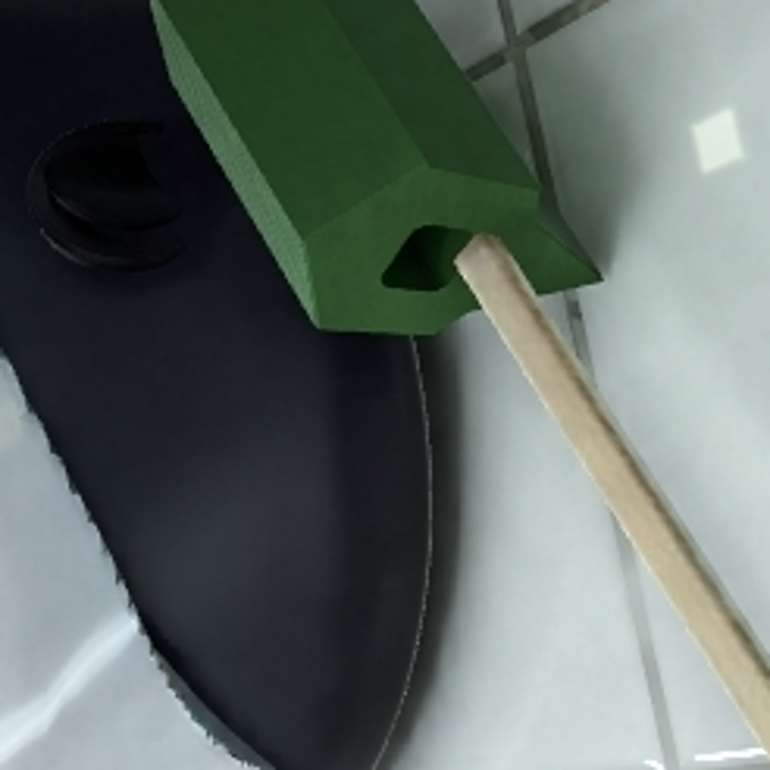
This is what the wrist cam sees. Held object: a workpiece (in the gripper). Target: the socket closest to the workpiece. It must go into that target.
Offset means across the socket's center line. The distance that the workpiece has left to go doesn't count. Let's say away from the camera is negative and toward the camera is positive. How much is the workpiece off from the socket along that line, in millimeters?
+4 mm
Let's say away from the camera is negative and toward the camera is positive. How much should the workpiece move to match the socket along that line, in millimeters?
-4 mm
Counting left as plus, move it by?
5 mm
